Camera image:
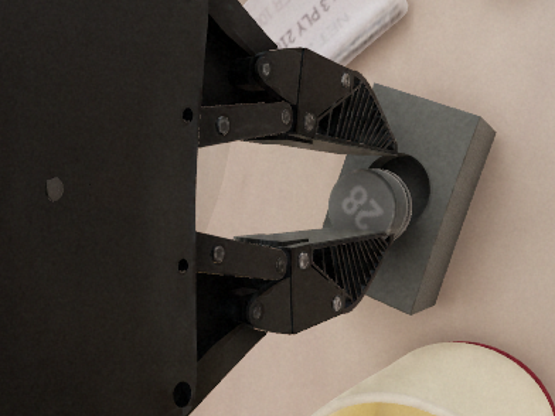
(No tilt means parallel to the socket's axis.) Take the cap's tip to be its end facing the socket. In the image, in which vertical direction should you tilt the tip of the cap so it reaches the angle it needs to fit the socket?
Down

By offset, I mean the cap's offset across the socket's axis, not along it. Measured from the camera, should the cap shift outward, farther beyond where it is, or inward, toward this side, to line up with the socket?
Inward

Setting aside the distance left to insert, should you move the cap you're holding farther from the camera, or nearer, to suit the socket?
Nearer

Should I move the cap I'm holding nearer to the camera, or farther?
I should move it nearer.

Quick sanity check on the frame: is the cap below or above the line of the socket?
Below

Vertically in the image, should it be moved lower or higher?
Higher
